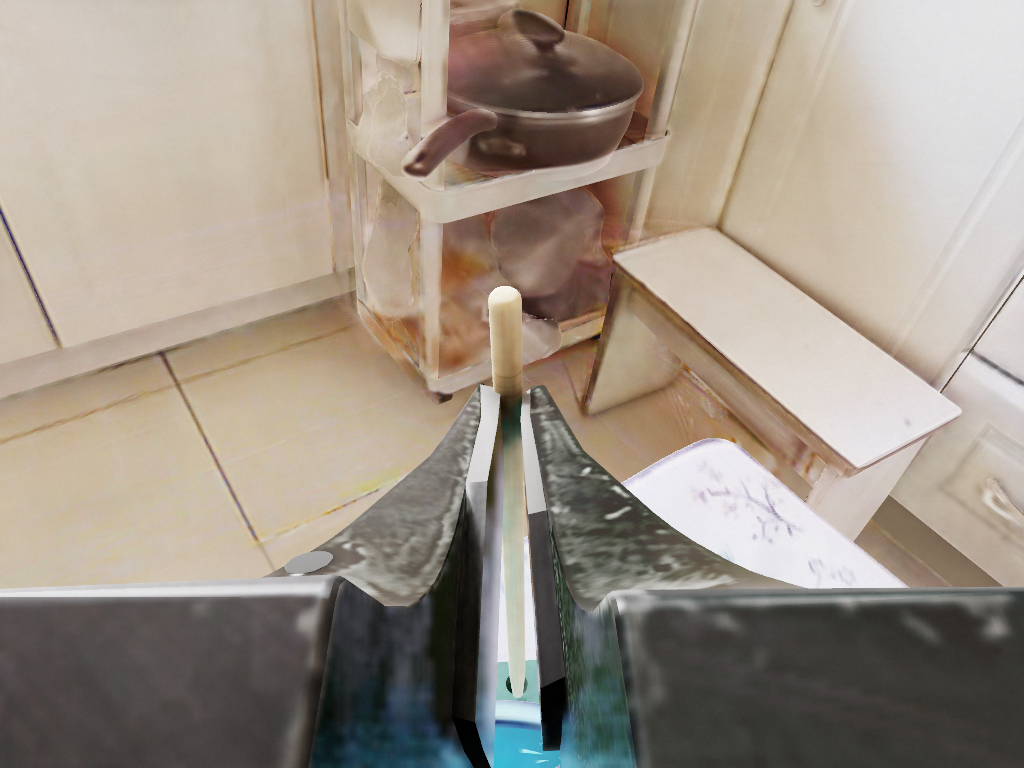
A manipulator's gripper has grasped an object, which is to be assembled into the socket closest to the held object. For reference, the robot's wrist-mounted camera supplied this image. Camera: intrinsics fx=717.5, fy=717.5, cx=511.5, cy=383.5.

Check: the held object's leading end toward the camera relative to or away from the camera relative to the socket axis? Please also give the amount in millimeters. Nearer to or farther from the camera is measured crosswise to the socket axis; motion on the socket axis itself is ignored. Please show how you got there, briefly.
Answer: Bottom at [517, 693], socket at [516, 683]
Gap along the axis ≈ 2.1 mm
Pushed straight in, it lands at [517, 696]
Its miss has a component of 11.8 px toward the camera
Scale that way ≈ 2.67 px/mm
Offset = 11.8 / 2.67 = 4.4 mm
Answer: toward, 4.4 mm

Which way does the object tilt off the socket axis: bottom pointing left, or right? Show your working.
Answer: Bottom at [517, 693]
50 mm back along its center line: [516, 637]
If it were straight, that would be at [532, 626]
The difference has a component of 13.8 px left
At about 3.18 px/mm, that's 13.8 / 3.18 = 4.3 mm
Its upper end leans asin(4.3 / 50) = 5° that way, so its bottom points right
Answer: right

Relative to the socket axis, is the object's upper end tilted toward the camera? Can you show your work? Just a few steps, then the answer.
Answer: Bottom at [517, 693]
50 mm back along its center line: [516, 637]
If it were straight, that would be at [532, 626]
The difference has a component of 13.8 px toward the camera
At about 2.95 px/mm, that's 13.8 / 2.95 = 4.7 mm
Its upper end leans asin(4.7 / 50) = 5° that way, so its bottom points away from the camera
Answer: yes

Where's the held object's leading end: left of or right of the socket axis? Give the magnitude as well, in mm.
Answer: right, 1.1 mm
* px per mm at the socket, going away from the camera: 2.6
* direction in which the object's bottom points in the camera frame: [0.02, 0.67, 0.74]
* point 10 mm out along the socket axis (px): [519, 671]
